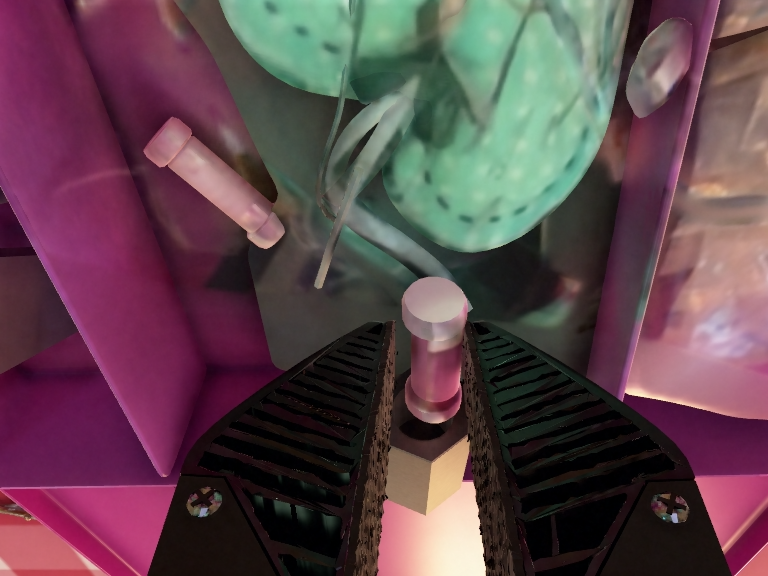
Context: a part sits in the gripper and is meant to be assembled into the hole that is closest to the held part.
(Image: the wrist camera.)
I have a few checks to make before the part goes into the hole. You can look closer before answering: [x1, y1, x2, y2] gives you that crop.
[330, 270, 530, 470]
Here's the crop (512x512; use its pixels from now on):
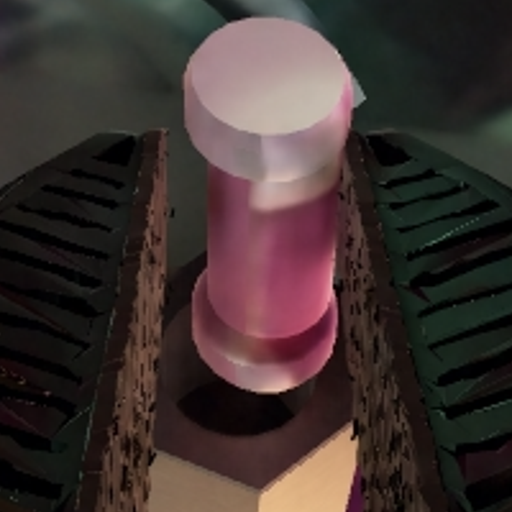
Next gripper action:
Swing the part's tail end 6.5 deg toward the viewer, pivoting on its leading end. Move the part 2.0 mm to the left and 2.1 mm toward the viewer. Then slide it straight in.
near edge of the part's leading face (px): [258, 398]
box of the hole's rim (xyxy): [159, 289, 317, 436]
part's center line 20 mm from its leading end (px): [276, 203]
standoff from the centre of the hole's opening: 1.3 mm
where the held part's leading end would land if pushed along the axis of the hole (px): [262, 341]
